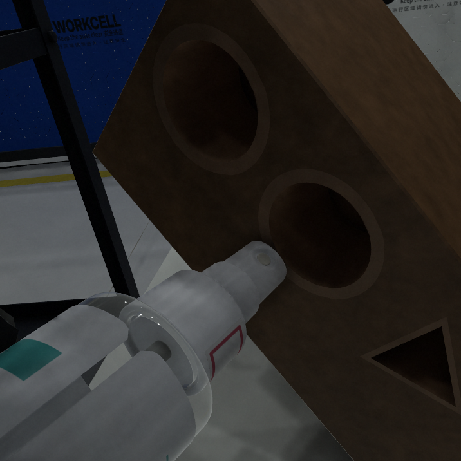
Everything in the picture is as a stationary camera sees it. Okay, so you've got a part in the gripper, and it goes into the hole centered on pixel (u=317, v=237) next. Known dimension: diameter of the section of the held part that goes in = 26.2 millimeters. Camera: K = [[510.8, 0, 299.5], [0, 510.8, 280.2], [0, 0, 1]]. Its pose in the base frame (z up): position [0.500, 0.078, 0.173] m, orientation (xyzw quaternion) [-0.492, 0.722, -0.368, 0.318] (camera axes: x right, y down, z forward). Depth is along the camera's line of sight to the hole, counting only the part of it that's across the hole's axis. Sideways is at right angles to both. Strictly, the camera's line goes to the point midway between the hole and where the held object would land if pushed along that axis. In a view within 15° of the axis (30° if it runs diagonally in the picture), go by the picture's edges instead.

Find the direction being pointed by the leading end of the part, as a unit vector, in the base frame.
[0.64, -0.77, 0.01]
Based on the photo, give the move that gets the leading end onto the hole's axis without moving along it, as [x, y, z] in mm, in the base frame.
[-12.8, -10.9, 9.8]
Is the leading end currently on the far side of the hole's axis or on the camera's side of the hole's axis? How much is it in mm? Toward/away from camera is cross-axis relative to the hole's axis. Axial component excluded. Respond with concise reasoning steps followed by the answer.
Leading end at (266, 261), hole at (317, 237)
Gap along the axis ≈ 2.3 mm
Pushed straight in, it lands at (271, 258)
Its miss has a component of 48.3 px away from the camera
Scale that way ≈ 2.54 px/mm
Offset = 48.3 / 2.54 = 19.0 mm
=> far side, 19.0 mm
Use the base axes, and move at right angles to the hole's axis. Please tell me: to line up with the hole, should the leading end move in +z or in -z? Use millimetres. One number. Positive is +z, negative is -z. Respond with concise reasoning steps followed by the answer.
Move down in the image ≈ 4.3 mm, along [-0.52, -0.44, -0.73]
Move away from the camera ≈ -19.0 mm, along [0.56, 0.48, -0.68]
z: 4.3 × -0.73 + -19.0 × -0.68 = 9.8 mm
=> 9.8
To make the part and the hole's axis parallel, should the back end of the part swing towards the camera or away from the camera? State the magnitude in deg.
towards, 1 degree
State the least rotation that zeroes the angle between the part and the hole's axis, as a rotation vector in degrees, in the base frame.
[1, 0, 0]
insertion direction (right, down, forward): [0.51, -0.50, 0.70]
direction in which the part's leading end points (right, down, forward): [0.52, -0.50, 0.69]
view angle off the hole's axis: 41 degrees
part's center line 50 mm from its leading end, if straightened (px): (142, 365)
